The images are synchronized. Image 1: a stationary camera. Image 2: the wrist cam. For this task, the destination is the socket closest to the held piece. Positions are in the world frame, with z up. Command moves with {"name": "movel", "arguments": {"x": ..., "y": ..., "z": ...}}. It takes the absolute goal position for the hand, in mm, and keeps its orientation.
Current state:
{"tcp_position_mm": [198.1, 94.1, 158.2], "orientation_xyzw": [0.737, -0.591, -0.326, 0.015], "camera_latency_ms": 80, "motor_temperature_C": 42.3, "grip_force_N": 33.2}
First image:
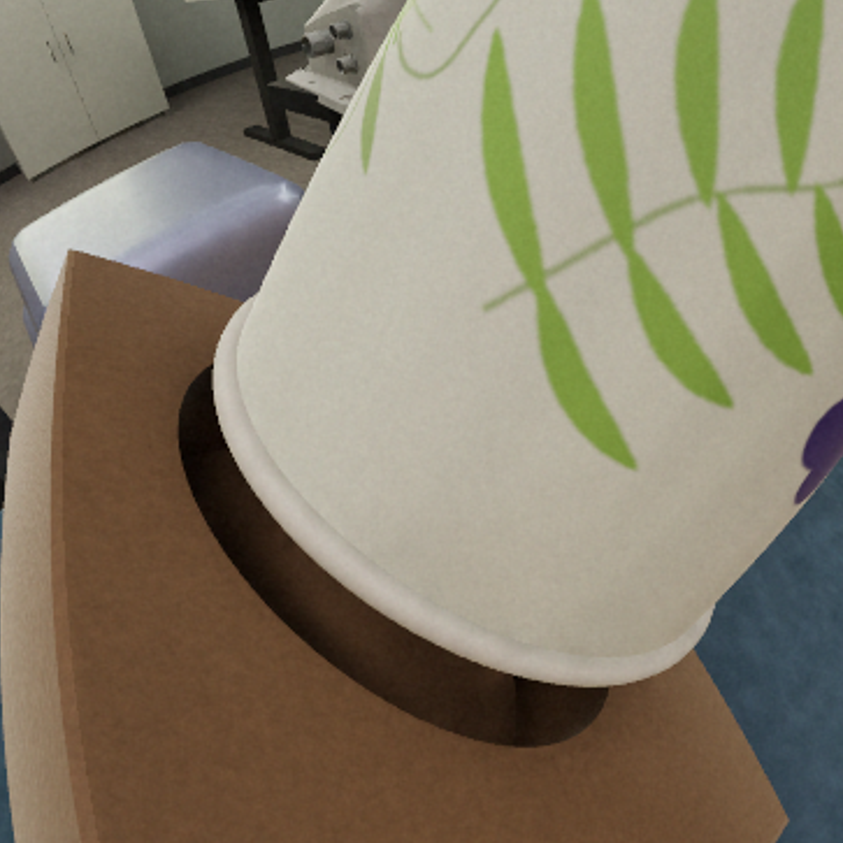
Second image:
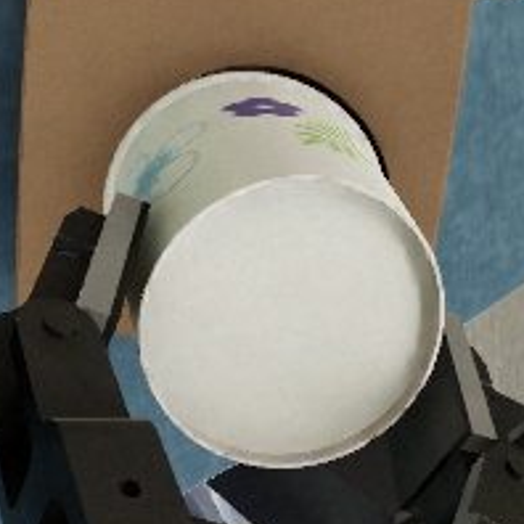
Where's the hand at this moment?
[198.1, 94.1, 158.2]
